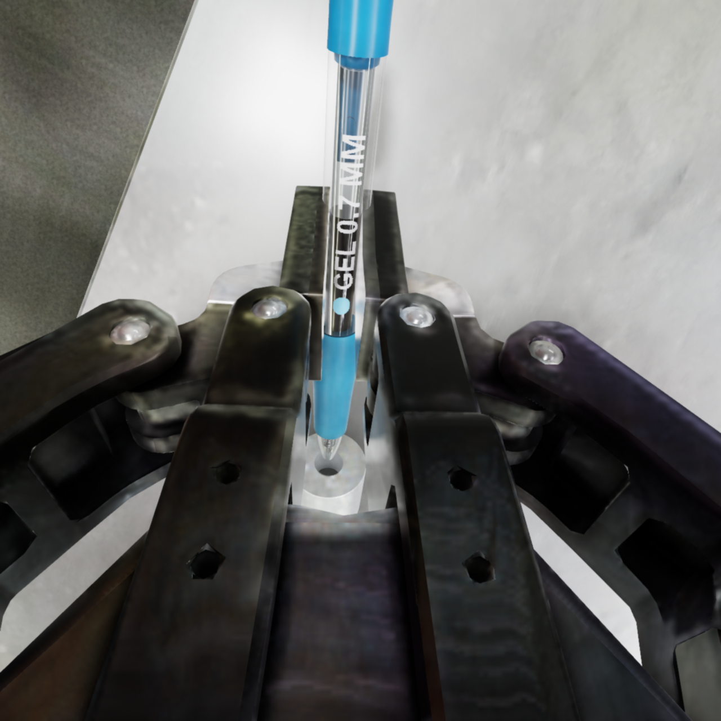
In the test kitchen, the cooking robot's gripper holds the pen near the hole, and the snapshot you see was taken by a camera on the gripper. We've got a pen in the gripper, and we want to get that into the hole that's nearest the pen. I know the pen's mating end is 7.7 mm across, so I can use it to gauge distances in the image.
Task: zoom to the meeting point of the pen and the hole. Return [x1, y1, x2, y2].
[280, 380, 430, 530]
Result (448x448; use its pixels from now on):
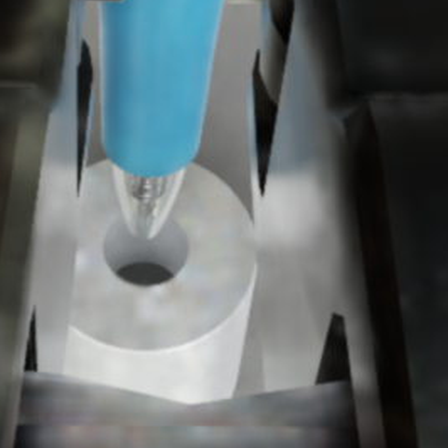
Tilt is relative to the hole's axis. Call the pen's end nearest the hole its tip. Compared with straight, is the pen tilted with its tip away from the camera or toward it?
It's tilted with its tip toward the camera.
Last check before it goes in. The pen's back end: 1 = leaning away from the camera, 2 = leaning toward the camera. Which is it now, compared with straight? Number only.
1
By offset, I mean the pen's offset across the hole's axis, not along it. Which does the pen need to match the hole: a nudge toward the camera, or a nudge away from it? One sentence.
It needs a nudge away from the camera.
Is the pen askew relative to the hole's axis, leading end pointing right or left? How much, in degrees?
left, 1 deg
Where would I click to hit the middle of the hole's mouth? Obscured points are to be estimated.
[146, 247]
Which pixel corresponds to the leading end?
[144, 225]
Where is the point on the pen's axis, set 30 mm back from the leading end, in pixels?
[158, 32]
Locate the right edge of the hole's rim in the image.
[188, 249]
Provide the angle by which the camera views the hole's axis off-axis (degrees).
29 deg
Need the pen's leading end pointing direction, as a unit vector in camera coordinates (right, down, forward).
[-0.09, 0.73, 0.68]
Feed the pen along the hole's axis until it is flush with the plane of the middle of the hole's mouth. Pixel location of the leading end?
[142, 267]
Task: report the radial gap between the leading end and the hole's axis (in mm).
2.5 mm
